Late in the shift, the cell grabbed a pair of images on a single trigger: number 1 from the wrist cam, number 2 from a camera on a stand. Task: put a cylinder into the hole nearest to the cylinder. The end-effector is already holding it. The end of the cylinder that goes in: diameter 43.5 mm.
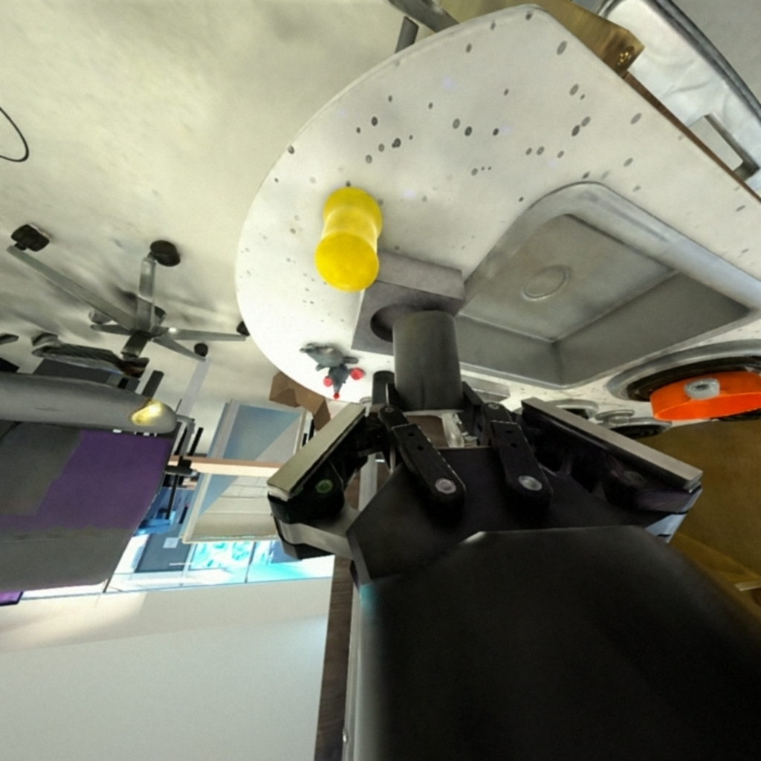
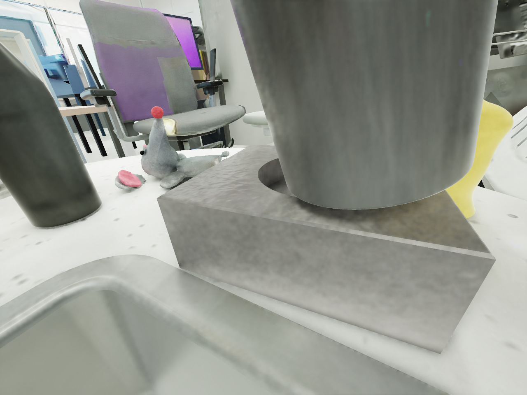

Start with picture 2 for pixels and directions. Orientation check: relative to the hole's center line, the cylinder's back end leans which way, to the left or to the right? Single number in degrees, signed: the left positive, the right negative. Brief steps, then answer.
Leading end at (363, 163)
30 mm back along its center line: (349, 34)
If it were straight, that would be at (385, 26)
The difference has a component of 36.8 px to the left
At about 5.3 px/mm, that's 36.8 / 5.3 = 6.9 mm
Its back end leans asin(6.9 / 30) = 13° that way, so its leading end points to the right
Final answer: 13
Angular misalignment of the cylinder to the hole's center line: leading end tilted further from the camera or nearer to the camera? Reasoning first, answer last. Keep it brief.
If it were straight, the cylinder would be seen about 72° from end-on
It's seen about 65° from end-on
Its back end leans 72 - 65 = 7° nearer to the camera, so its leading end points further from the camera
Final answer: Further
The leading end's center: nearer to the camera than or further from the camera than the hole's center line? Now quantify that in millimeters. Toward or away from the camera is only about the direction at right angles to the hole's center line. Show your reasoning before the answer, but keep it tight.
Picture 2: leading end at (363, 163), hole at (320, 170)
Picture 1: leading end at (423, 325), hole at (400, 325)
Let g be the gap along the axis, d the offset away from picture 2's camera, and s the offset to the right in picture 2
s ≈ 12.5 mm
In picture 2 it looks 2.2 mm out along the axis: 0.94 g + 0.35 d - 0.03 s = 2.2
In picture 1 it looks 16.4 mm across the axis (right is positive): -0.97 d + 0.25 s = 16.4
Solving: g = 7.8 mm, d = -13.7 mm
Final answer: 13.7 mm nearer
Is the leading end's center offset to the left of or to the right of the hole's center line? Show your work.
Leading end at (363, 163), hole at (320, 170)
Gap along the axis ≈ 7.7 mm
Pushed straight in, it lands at (359, 189)
Its miss has a component of 40.2 px to the right
Scale that way ≈ 3.23 px/mm
Offset = 40.2 / 3.23 = 12.4 mm
Final answer: Right
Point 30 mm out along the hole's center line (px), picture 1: (400, 359)
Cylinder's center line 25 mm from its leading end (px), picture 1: (425, 359)
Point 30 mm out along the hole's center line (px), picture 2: (326, 75)
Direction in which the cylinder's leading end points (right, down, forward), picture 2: [0.31, 0.83, 0.46]
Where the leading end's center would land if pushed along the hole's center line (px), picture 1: (422, 317)
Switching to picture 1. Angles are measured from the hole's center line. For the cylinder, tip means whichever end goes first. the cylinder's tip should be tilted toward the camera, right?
no
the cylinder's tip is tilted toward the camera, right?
yes
